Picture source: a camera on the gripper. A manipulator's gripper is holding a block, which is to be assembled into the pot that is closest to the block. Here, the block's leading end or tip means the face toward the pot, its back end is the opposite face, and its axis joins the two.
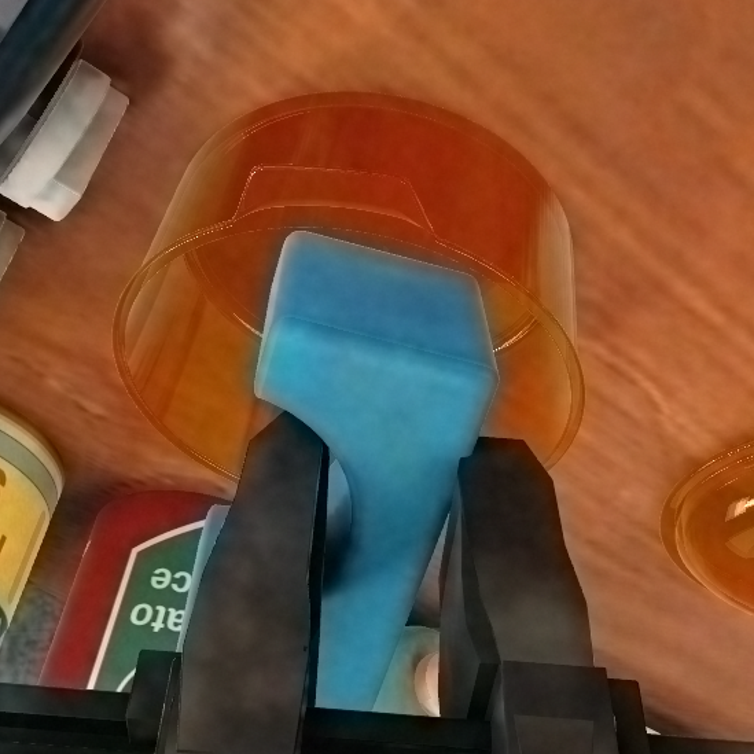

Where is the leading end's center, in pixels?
(331, 420)
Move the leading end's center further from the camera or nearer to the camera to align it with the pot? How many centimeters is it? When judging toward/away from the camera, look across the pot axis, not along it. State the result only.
Further, 1.53 cm
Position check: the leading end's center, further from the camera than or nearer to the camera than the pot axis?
Nearer
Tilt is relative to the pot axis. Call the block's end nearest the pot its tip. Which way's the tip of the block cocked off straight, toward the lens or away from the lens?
Away
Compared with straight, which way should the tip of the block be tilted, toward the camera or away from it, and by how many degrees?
Toward the camera, 22°
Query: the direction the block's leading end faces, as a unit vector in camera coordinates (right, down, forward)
[0.01, -0.38, 0.92]
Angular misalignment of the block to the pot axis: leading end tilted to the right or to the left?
Left
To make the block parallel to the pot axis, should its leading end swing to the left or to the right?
Right
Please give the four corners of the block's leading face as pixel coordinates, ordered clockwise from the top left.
(288, 224), (483, 275), (368, 590), (196, 550)
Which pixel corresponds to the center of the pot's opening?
(342, 389)
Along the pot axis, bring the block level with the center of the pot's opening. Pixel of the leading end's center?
(348, 337)
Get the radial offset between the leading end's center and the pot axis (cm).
1.53 cm
